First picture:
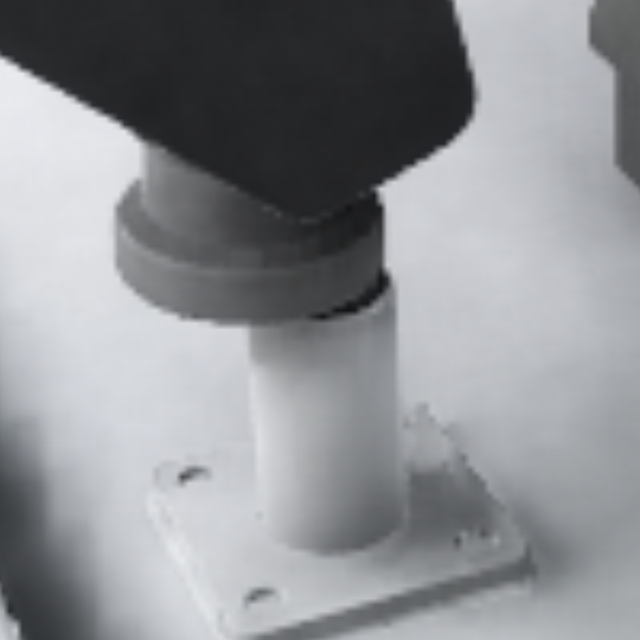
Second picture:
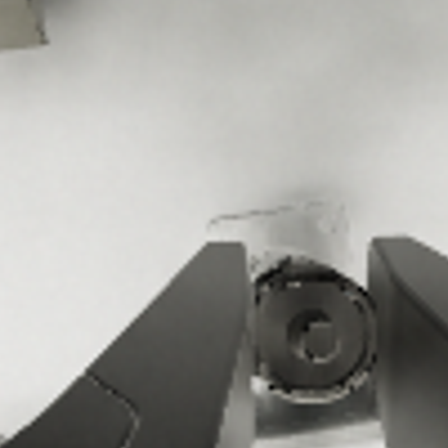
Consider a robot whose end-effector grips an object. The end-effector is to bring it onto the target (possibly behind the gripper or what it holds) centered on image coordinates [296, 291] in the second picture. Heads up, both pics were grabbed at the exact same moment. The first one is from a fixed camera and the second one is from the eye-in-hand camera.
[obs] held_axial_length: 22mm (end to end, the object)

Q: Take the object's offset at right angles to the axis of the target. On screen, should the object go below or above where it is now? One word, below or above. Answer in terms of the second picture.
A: above
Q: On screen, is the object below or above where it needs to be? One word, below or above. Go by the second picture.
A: below
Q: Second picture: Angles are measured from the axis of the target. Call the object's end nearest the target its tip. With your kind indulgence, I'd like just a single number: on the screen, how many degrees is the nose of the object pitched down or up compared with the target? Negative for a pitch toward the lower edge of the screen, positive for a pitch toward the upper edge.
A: -4°
